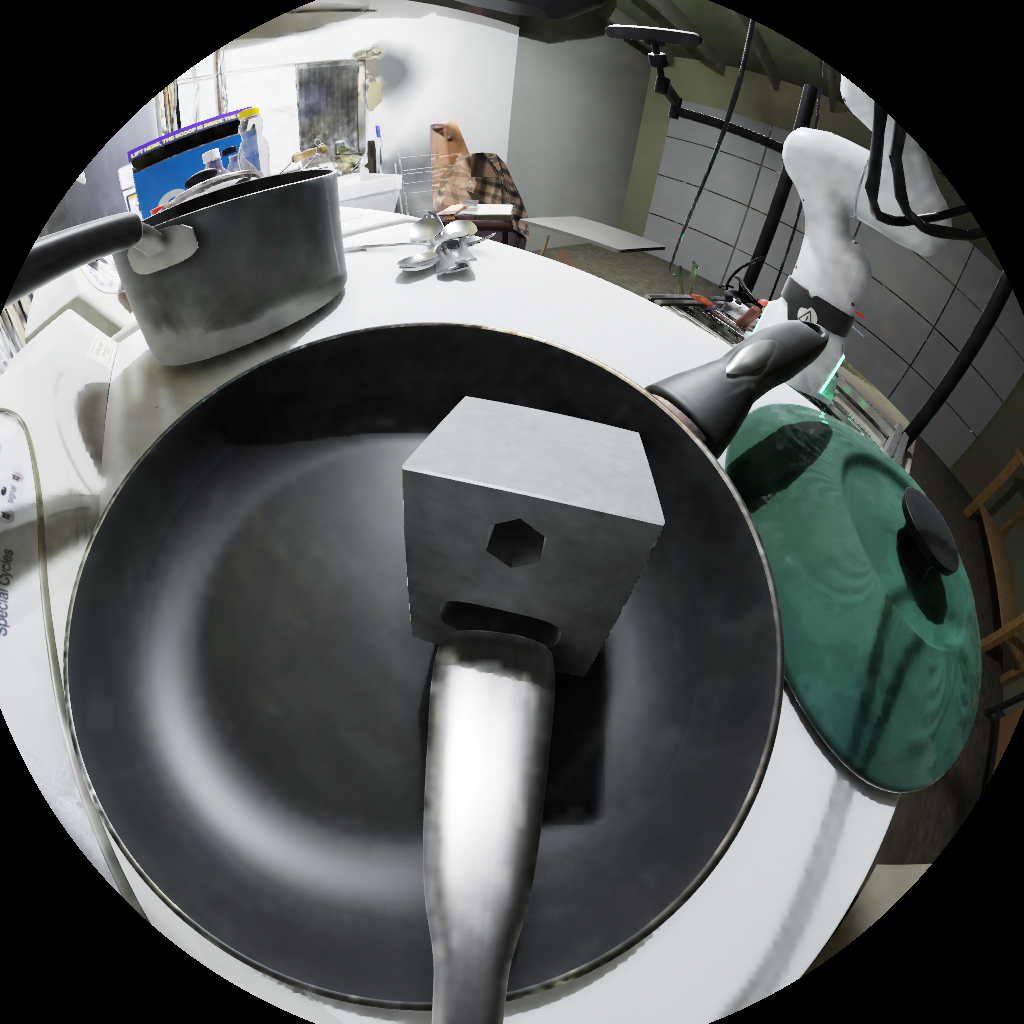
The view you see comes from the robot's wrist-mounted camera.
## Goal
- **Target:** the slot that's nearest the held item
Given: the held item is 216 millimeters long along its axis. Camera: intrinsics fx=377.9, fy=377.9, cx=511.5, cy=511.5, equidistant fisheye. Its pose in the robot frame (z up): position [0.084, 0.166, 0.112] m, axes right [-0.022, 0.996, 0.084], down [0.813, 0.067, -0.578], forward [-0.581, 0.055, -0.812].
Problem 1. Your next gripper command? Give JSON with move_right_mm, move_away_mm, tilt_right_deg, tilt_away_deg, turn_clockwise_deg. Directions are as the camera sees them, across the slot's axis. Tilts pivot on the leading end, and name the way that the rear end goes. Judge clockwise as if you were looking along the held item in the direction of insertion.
{"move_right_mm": -0.1, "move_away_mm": -2.3, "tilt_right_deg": -7, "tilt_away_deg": 6, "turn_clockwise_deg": 0}
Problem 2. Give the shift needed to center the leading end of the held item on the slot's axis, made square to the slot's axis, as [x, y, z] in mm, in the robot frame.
[-0.7, 0.1, 2.2]
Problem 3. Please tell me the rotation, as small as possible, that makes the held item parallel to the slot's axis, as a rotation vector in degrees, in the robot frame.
[3, 6, -7]
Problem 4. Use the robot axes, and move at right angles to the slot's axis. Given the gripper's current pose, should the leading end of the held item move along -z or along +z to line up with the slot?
+z
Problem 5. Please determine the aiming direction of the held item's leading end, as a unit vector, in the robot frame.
[-0.91, 0.05, -0.41]
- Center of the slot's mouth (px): (499, 626)
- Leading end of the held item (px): (497, 635)
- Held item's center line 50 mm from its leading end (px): (476, 893)
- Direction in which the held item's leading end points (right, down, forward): [0.03, -0.50, 0.87]
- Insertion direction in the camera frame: [0.17, -0.56, 0.81]
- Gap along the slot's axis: 1 mm
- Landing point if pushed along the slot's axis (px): (498, 633)
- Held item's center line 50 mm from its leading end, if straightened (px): (431, 885)
